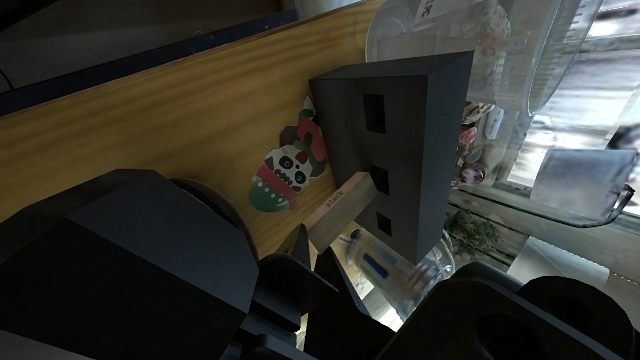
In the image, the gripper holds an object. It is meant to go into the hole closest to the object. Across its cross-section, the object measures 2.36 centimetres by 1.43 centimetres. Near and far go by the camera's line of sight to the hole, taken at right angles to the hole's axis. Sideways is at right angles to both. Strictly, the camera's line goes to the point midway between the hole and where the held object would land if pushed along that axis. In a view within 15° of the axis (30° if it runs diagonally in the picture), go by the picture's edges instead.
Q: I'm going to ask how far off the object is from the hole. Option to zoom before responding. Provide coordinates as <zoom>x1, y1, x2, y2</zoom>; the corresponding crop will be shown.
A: <zoom>290, 90, 440, 240</zoom>
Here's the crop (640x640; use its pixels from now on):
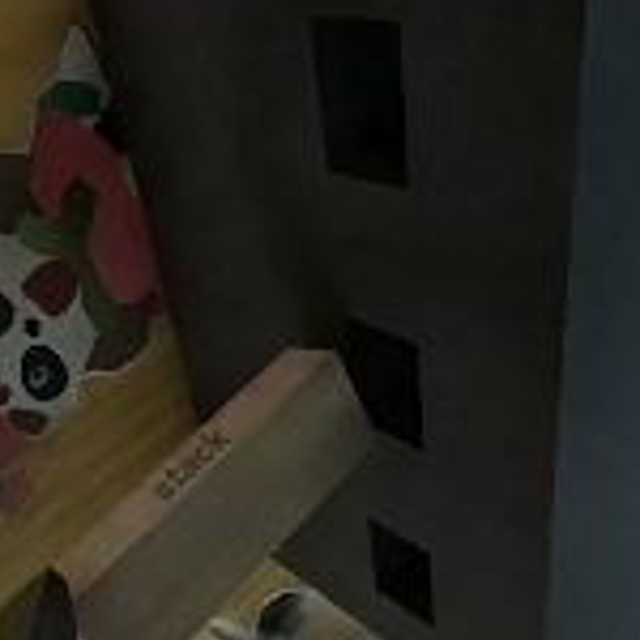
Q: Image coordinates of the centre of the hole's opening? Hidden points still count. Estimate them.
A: (384, 384)
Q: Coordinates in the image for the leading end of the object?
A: (332, 393)
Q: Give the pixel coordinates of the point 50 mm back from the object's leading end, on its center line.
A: (172, 552)
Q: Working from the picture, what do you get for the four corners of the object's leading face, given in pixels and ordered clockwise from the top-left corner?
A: (286, 347), (336, 349), (379, 441), (329, 433)
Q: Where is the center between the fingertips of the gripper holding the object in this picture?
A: (85, 633)
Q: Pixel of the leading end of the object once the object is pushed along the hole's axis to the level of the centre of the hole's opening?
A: (355, 377)
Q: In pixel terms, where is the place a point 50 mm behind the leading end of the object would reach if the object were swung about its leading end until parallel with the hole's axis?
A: (149, 527)
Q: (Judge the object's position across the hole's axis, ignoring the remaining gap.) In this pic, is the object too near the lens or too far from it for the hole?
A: Too far
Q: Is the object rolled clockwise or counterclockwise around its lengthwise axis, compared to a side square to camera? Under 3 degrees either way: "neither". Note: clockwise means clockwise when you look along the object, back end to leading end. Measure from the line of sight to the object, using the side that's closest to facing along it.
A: clockwise
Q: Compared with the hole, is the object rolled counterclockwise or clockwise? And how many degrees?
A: counterclockwise, 17 degrees
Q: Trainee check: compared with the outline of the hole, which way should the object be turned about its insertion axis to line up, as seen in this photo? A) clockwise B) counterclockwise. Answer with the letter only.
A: A
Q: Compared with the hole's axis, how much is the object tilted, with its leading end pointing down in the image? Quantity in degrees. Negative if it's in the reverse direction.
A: -7
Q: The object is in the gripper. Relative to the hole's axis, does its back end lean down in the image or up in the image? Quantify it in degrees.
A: down, 7 degrees
